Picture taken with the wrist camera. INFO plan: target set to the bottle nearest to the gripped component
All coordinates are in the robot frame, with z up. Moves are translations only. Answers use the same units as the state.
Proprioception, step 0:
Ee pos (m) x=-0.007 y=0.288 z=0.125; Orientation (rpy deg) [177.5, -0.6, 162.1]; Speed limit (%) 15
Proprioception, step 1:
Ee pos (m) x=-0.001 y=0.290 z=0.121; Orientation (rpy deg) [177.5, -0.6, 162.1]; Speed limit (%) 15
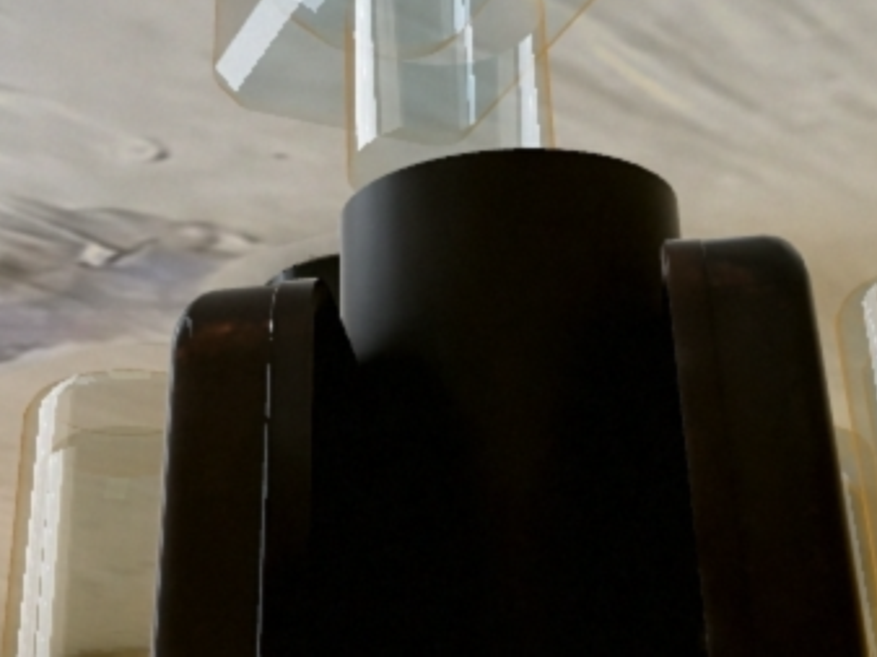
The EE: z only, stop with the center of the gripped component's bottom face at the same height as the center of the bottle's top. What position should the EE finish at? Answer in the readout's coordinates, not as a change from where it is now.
x=-0.001 y=0.290 z=0.116

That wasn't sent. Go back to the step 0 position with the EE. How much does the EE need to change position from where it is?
x=-0.006 y=-0.002 z=0.004
